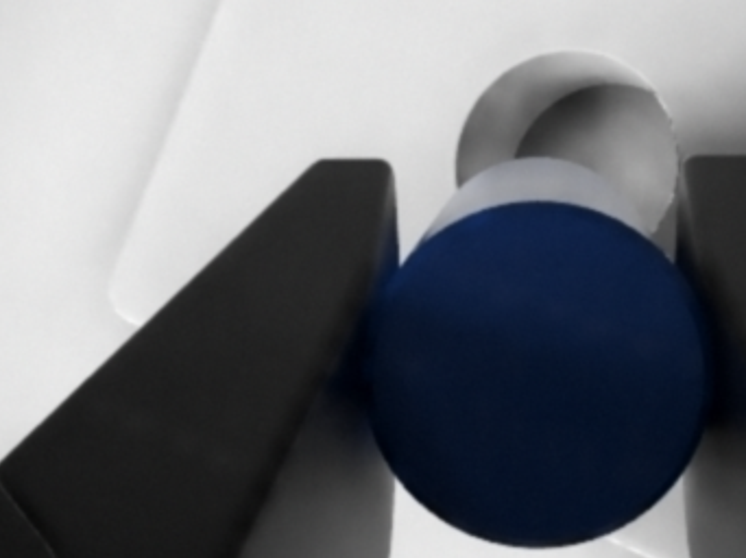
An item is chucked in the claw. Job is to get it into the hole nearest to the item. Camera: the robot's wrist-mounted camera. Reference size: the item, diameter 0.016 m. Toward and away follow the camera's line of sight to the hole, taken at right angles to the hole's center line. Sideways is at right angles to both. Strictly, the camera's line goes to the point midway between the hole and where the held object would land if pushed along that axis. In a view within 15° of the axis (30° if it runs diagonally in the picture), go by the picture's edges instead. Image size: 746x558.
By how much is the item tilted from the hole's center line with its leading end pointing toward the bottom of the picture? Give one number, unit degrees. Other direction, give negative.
-3.6

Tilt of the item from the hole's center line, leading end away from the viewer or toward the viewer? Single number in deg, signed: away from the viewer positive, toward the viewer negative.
+18.6

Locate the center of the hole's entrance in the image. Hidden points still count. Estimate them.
(564, 164)

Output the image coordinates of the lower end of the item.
(537, 270)

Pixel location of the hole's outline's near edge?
(668, 205)

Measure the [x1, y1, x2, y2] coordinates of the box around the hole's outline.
[455, 51, 676, 277]

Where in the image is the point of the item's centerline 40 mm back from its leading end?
(538, 349)

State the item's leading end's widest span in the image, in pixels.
227 px

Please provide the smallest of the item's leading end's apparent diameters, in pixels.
224 px

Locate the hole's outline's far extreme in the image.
(464, 124)

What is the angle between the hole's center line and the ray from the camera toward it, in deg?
16.9°

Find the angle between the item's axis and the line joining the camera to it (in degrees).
5.7°

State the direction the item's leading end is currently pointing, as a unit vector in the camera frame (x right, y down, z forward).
[-0.02, -0.11, 0.99]

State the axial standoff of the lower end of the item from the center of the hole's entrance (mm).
6.4 mm

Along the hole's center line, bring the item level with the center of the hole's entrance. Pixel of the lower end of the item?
(561, 277)

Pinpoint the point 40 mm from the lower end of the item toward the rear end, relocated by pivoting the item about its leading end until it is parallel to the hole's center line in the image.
(322, 206)
